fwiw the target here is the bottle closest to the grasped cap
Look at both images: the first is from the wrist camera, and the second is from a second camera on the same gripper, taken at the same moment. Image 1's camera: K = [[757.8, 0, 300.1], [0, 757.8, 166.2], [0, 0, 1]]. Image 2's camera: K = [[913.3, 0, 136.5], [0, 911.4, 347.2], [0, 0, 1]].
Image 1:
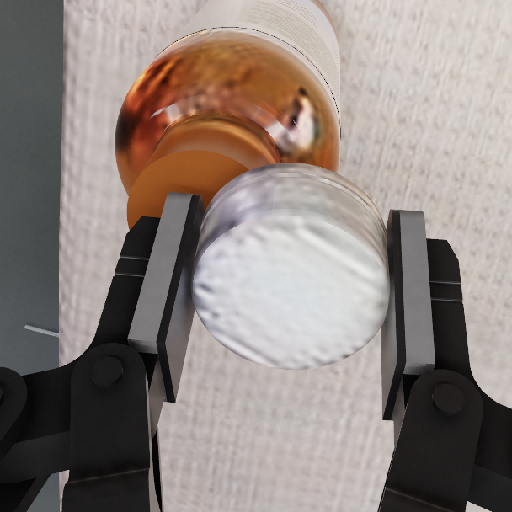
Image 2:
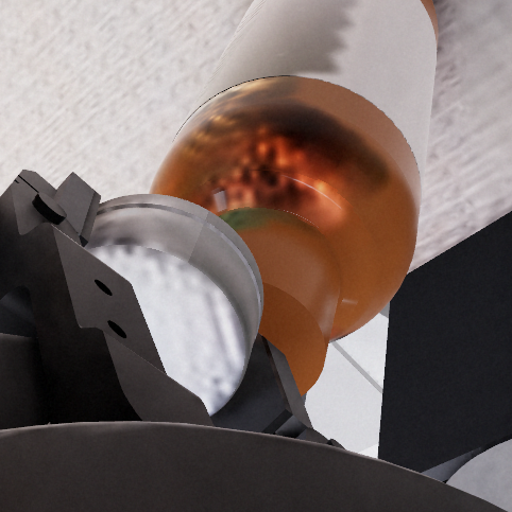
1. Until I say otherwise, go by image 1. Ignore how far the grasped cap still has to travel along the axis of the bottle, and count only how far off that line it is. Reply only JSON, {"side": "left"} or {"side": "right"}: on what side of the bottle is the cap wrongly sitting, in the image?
{"side": "right"}

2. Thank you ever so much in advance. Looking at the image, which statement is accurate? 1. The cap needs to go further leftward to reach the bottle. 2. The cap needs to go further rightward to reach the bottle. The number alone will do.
1

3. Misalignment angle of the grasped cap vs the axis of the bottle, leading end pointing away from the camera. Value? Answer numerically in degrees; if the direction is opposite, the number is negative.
-7

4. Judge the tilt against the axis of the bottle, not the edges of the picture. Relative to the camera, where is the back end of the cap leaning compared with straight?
Away from the camera

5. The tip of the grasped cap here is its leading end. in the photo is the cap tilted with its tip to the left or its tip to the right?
left
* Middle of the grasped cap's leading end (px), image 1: [293, 243]
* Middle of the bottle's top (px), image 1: [200, 220]
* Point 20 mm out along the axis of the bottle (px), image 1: [181, 264]
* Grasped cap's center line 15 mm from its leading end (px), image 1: [288, 286]
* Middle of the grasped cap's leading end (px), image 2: [154, 293]
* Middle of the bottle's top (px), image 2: [238, 347]
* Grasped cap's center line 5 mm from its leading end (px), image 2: [150, 306]
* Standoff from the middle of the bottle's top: 5 mm
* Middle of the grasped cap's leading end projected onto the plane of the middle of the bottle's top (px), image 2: [161, 277]
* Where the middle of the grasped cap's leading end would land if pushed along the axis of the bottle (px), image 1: [295, 232]

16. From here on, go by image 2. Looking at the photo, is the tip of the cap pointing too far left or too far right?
It's pointing too far left.

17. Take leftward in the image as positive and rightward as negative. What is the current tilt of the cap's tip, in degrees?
2°
